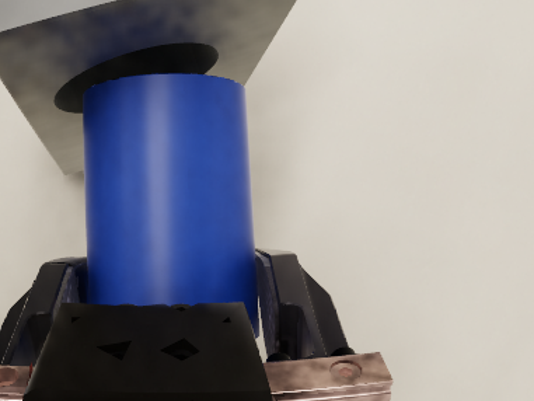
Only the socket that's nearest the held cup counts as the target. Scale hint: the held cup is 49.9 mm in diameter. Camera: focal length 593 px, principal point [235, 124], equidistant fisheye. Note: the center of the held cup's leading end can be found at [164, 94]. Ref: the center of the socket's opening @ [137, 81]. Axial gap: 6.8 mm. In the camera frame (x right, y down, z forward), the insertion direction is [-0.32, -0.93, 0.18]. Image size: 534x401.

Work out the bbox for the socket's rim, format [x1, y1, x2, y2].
[54, 42, 218, 113]

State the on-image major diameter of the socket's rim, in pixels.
171

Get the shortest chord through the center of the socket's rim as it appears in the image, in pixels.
52

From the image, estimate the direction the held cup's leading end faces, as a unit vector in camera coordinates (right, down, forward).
[-0.06, -0.98, 0.17]

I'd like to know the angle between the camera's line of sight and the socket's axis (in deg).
73

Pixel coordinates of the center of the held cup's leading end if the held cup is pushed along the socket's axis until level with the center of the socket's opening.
[158, 74]

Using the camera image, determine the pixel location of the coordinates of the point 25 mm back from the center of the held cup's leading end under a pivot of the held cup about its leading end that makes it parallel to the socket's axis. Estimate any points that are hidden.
[189, 171]

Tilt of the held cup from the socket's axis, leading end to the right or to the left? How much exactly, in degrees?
15° right

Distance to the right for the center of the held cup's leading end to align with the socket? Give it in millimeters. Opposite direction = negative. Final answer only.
-6.8

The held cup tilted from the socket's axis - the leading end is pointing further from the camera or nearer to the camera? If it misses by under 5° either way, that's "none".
none

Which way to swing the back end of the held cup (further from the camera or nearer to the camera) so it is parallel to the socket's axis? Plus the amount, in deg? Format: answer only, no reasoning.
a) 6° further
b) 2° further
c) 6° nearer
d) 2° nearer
d
